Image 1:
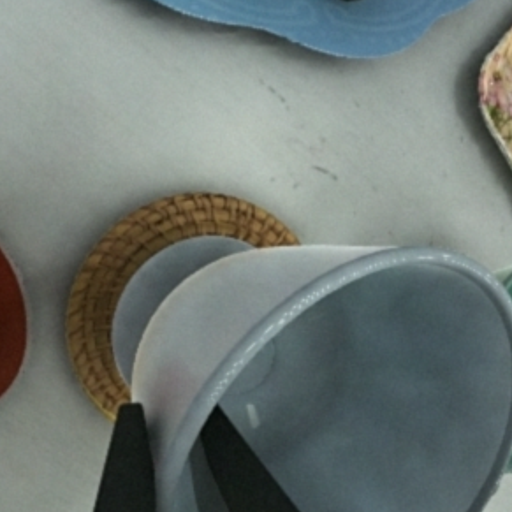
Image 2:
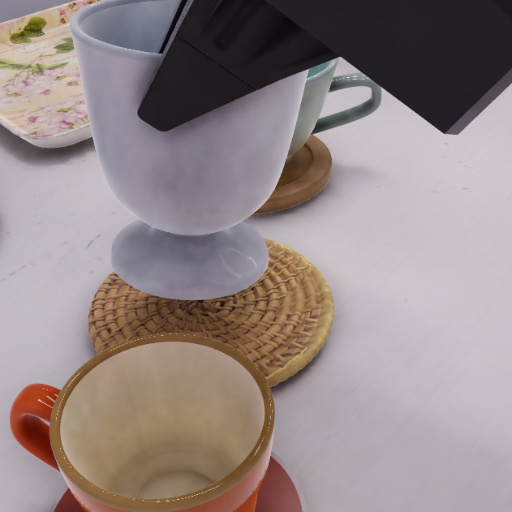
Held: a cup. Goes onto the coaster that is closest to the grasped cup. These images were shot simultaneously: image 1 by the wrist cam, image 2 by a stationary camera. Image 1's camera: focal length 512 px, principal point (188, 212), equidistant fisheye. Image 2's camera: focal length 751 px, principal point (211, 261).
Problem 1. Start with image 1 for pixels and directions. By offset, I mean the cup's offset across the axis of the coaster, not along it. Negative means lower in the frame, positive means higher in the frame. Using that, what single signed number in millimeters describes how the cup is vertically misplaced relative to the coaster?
+6.0 mm
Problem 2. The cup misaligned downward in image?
No
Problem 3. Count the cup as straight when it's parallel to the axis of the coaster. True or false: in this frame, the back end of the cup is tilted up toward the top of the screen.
False
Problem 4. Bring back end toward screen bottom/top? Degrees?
Toward screen top, 5.7°
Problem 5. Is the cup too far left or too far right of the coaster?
left
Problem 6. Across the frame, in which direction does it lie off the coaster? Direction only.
left
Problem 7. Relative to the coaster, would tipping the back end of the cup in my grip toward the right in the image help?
No
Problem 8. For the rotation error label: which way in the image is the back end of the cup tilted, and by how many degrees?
Right, 5.2°
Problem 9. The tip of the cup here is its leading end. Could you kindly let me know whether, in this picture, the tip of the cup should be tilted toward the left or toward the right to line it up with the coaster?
The tip should be tilted toward the right.
